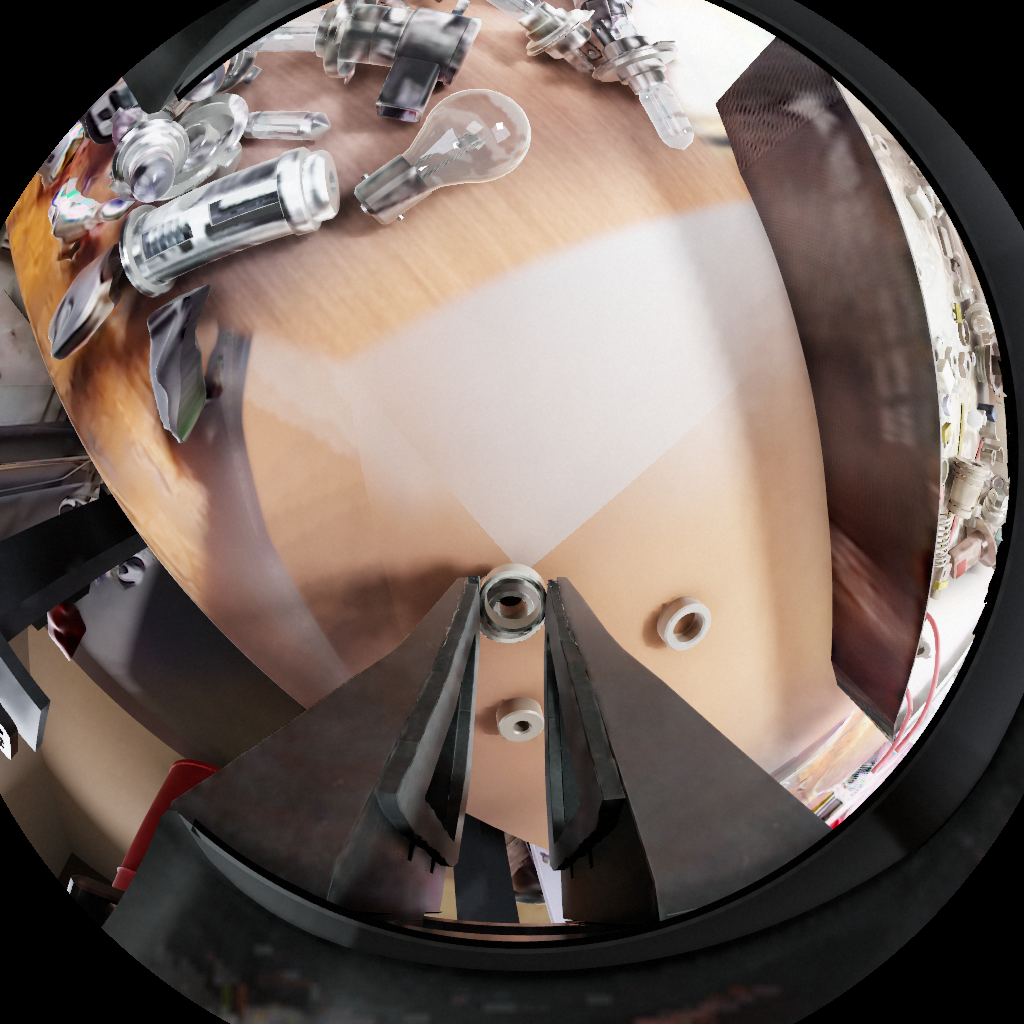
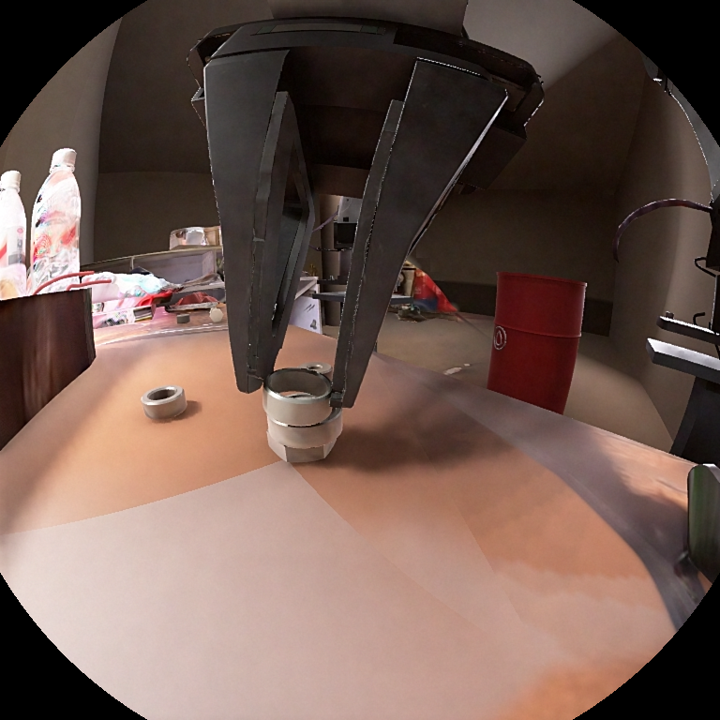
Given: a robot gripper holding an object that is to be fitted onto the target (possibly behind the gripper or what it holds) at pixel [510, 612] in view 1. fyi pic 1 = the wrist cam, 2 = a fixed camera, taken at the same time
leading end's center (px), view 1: [513, 594]
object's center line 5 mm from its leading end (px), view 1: [512, 601]
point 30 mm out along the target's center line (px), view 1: [529, 679]
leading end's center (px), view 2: [297, 406]
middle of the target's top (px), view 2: [304, 406]
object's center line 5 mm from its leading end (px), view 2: [298, 389]
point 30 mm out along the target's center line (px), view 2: [298, 298]
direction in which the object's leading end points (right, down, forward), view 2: [-0.17, 0.91, 0.38]
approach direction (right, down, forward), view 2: [0.00, 0.96, 0.29]
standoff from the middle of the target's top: 3.8 mm
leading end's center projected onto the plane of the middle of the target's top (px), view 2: [298, 419]
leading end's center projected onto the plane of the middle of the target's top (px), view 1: [511, 588]
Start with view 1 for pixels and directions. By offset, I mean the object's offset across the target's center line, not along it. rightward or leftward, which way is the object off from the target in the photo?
rightward
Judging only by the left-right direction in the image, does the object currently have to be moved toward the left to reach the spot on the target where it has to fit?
Yes
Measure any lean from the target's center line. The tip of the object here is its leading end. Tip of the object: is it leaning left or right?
Right.
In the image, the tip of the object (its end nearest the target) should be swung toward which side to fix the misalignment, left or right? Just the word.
left
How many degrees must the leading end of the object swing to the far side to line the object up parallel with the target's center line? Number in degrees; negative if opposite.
-8
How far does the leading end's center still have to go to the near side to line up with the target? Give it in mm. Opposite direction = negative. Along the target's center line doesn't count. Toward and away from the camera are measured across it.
-7.4
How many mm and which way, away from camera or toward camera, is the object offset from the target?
7.4 mm toward the camera.
